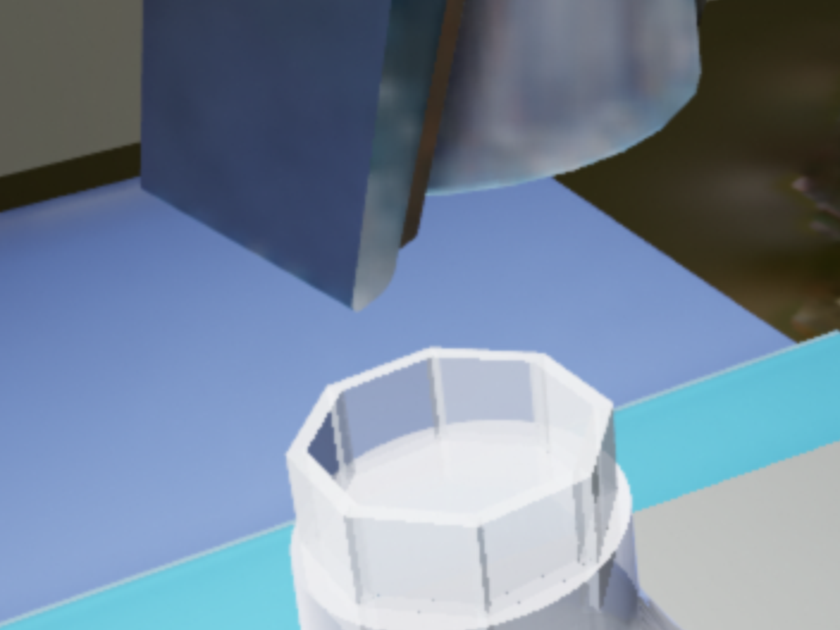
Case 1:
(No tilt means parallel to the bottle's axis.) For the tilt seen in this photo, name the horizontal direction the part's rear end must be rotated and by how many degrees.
Right, 2°

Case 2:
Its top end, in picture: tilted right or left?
left

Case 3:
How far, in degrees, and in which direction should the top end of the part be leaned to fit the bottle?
2° to the right

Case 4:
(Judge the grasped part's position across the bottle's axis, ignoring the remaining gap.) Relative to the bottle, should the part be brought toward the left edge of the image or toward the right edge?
It should be brought toward the left edge.

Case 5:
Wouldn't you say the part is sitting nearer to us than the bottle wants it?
Yes

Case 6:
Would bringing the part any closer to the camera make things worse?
Yes

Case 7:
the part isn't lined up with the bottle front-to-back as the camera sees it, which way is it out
forward, toward the camera

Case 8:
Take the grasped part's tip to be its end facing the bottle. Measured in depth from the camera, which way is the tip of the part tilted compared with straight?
Toward the camera

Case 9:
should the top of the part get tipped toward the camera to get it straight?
yes

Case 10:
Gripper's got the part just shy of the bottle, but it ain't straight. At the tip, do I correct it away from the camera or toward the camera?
Away
